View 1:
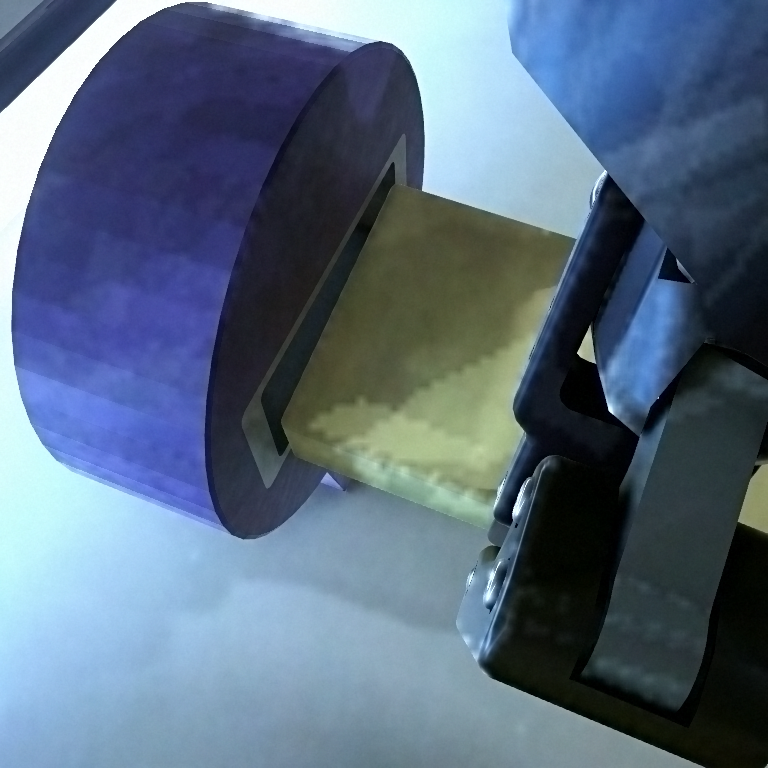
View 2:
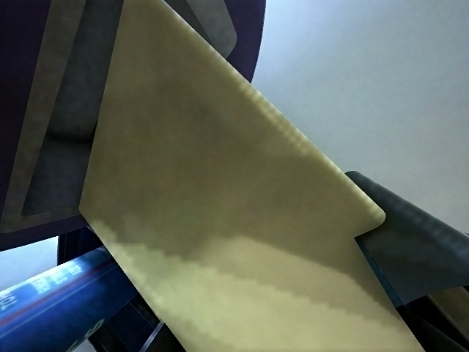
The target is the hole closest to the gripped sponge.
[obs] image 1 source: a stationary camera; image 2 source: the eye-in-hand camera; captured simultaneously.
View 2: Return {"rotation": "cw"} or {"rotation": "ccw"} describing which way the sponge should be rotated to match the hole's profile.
{"rotation": "cw"}

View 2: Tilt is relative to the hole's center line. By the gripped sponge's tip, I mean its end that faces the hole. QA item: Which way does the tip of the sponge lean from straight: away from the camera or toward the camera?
The tip leans 2.4° toward the camera.

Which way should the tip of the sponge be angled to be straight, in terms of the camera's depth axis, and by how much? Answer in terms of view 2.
Away from the camera, 2.4°

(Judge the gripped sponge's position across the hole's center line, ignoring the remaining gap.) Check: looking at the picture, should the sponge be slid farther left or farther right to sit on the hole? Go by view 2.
Farther left

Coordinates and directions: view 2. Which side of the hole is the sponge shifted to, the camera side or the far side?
The far side, 3 mm.

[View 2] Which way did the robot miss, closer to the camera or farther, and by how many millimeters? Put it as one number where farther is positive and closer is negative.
+3 mm

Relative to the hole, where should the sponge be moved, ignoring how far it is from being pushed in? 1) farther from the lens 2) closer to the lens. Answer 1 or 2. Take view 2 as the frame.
2

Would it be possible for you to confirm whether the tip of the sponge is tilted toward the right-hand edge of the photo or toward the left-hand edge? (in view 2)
It is tilted toward the left-hand edge.

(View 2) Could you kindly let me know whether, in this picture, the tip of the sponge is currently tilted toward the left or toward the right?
The tip is tilted toward the left.
